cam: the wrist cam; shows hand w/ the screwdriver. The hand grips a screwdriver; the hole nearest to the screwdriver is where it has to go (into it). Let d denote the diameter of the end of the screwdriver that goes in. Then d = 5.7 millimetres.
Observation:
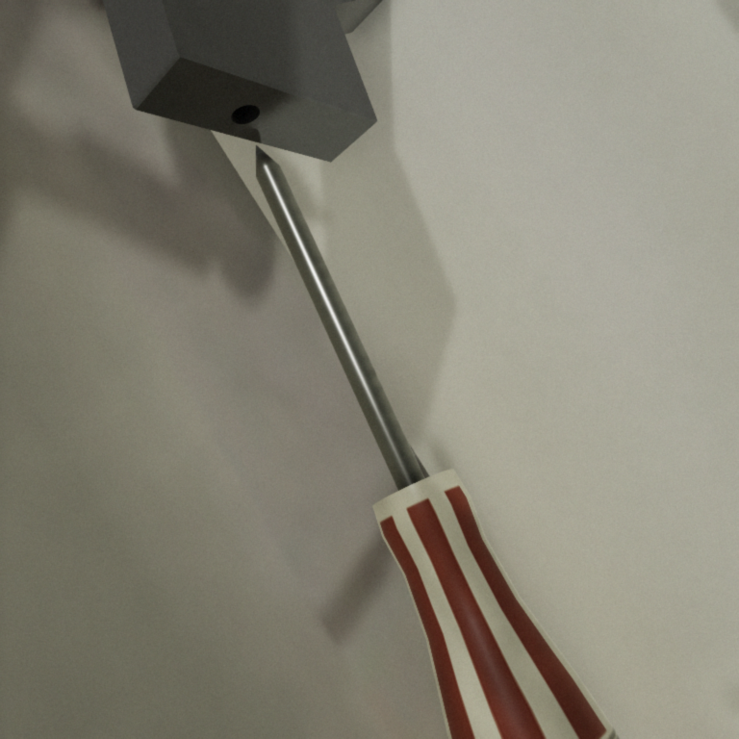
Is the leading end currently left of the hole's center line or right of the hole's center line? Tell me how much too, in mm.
0 mm

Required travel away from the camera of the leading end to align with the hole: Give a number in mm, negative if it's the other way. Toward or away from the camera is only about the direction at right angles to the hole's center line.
0

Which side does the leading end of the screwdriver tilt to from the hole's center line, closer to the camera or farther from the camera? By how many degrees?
4° closer

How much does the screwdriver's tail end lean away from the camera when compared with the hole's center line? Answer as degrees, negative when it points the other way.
4

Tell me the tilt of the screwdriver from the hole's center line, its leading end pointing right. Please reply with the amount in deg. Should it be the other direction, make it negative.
-6

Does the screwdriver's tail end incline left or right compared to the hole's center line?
right

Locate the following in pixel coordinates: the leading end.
(255, 144)

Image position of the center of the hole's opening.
(245, 114)

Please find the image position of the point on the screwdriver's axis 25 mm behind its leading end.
(301, 246)

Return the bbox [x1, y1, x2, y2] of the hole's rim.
[231, 105, 259, 124]

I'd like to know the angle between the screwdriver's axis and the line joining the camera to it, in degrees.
61

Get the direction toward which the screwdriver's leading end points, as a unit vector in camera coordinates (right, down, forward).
[-0.41, -0.89, 0.22]

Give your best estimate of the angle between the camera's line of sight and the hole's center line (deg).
55

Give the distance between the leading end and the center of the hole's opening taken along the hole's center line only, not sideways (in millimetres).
7

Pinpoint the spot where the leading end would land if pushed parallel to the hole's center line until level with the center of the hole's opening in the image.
(246, 115)

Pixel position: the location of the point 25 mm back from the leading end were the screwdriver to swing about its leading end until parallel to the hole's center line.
(289, 246)
